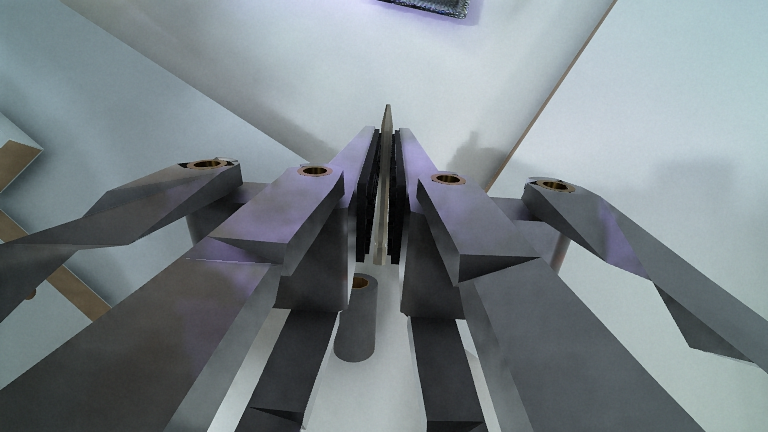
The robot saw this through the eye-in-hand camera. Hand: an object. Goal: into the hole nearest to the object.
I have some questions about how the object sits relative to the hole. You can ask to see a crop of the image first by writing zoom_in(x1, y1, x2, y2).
zoom_in(310, 160, 450, 300)
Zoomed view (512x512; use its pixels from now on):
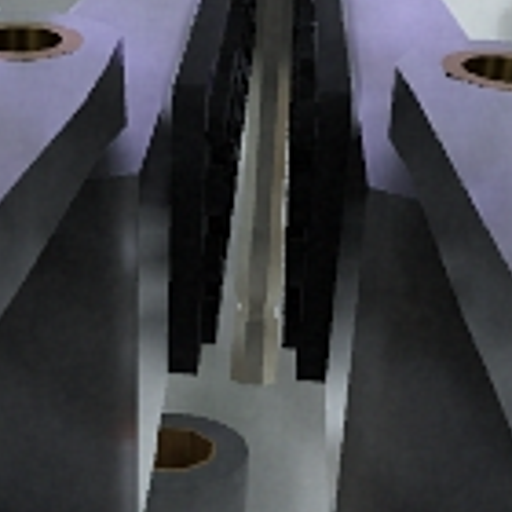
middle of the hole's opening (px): (169, 448)
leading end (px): (253, 377)
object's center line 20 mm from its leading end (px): (261, 229)
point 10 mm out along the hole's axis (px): (171, 380)
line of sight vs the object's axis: 70°
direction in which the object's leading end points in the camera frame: [-0.06, 0.98, 0.18]
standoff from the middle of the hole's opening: 11.9 mm
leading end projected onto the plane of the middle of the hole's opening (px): (248, 458)
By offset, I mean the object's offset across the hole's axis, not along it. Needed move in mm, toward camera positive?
-2.3 mm
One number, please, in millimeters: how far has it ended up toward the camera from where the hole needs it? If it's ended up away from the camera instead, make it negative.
+2.3 mm
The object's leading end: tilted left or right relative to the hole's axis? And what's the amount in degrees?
0°
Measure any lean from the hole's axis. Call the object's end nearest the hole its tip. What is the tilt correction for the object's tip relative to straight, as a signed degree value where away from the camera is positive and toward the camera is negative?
+4°
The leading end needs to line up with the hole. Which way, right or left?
left
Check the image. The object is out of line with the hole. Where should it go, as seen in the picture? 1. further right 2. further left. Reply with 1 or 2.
2
